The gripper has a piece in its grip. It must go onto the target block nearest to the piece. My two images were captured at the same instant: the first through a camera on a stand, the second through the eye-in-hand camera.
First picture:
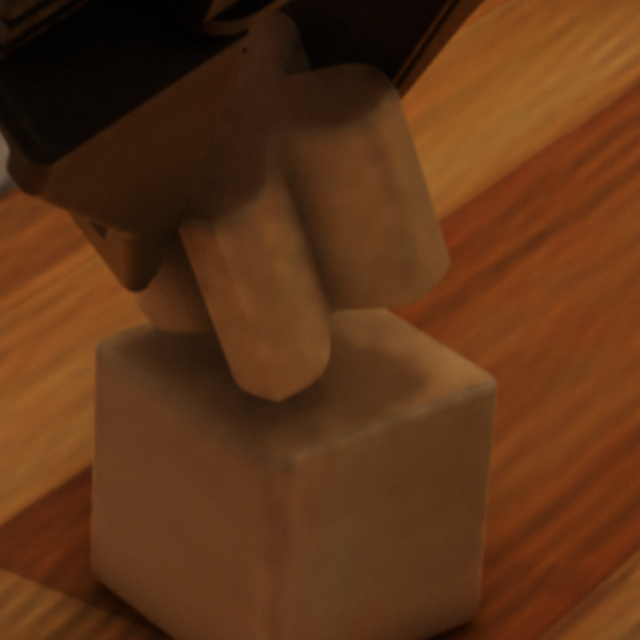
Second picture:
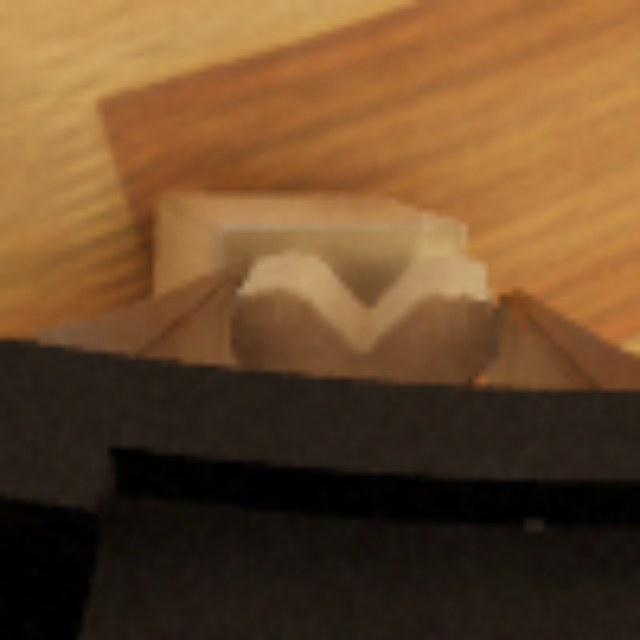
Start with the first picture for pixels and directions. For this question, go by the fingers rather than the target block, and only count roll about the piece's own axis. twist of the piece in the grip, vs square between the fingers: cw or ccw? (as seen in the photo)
ccw
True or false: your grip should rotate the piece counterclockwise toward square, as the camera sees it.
False
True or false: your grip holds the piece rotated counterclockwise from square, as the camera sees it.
True
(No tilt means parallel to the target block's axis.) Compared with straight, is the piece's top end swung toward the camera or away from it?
The top end is swung toward the camera.
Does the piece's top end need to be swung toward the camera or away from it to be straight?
The top end needs to be swung away from the camera.
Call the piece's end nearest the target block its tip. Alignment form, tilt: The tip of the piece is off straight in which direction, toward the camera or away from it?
The tip is off straight by 14° away from the camera.
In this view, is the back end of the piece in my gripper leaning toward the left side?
Yes
